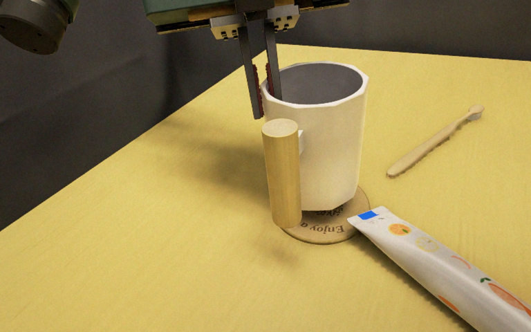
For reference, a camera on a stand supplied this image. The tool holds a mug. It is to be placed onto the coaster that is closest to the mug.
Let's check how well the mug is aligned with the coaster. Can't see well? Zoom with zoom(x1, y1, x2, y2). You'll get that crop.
zoom(130, 0, 440, 310)
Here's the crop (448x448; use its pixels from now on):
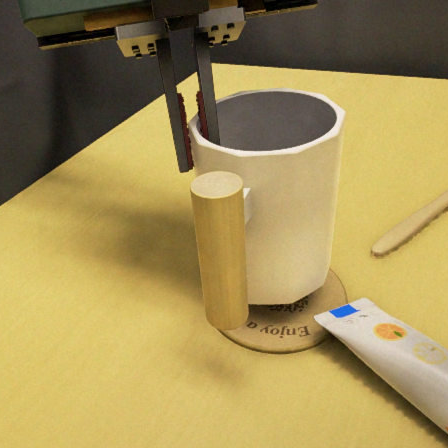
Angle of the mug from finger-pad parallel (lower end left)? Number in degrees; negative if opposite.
0
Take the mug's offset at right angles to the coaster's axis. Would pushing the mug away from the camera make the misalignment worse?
Yes
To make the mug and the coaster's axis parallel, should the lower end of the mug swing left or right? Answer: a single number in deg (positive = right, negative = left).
-1
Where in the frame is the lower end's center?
(267, 260)
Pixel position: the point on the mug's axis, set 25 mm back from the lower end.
(266, 232)
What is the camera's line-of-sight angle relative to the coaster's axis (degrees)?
44
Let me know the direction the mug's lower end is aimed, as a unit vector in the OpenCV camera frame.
[0.12, 0.77, 0.63]
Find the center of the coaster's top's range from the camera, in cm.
32.1 cm
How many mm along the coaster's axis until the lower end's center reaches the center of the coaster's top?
25 mm
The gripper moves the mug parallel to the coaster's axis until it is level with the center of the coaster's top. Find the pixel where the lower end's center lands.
(267, 285)
